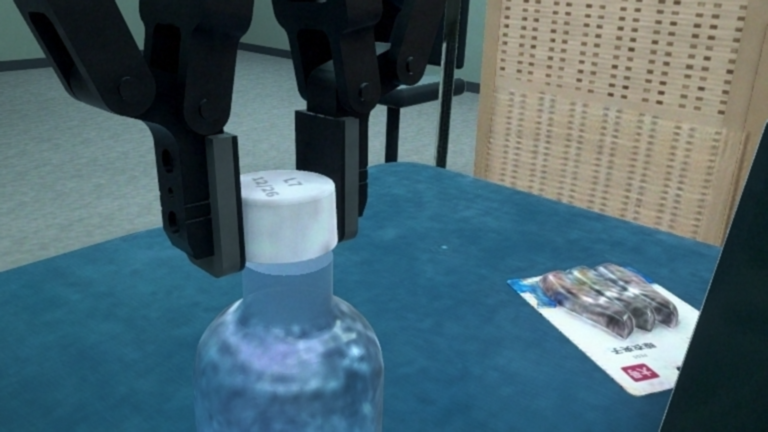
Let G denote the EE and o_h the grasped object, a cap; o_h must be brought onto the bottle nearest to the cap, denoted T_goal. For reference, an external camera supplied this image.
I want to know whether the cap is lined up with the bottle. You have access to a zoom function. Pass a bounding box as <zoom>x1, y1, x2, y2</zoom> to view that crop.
<zoom>210, 160, 410, 360</zoom>
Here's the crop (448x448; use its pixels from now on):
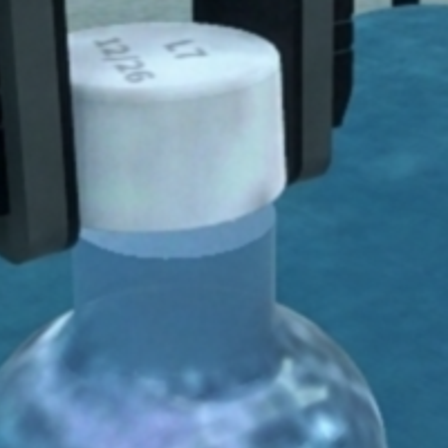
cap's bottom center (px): [158, 184]
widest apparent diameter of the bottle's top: 206 px
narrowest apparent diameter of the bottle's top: 85 px
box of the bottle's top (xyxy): [69, 172, 275, 258]
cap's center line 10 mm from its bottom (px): [155, 109]
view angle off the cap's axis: 69.3°
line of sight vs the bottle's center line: 65.2°
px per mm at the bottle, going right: 7.9
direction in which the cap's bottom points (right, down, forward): [0.00, 0.95, 0.32]
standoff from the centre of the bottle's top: 4 mm
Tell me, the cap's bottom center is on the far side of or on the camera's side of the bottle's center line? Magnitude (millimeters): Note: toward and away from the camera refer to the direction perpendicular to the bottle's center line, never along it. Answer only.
0 mm
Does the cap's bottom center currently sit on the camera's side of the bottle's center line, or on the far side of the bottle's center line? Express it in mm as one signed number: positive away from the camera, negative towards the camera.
0
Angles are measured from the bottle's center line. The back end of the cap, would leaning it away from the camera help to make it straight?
No
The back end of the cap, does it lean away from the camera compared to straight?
Yes
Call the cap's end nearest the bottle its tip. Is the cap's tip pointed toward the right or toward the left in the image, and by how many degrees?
Toward the right, 1.7°
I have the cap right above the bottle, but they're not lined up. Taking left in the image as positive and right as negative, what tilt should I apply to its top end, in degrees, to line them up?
-1.7°
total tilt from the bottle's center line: 3.5°
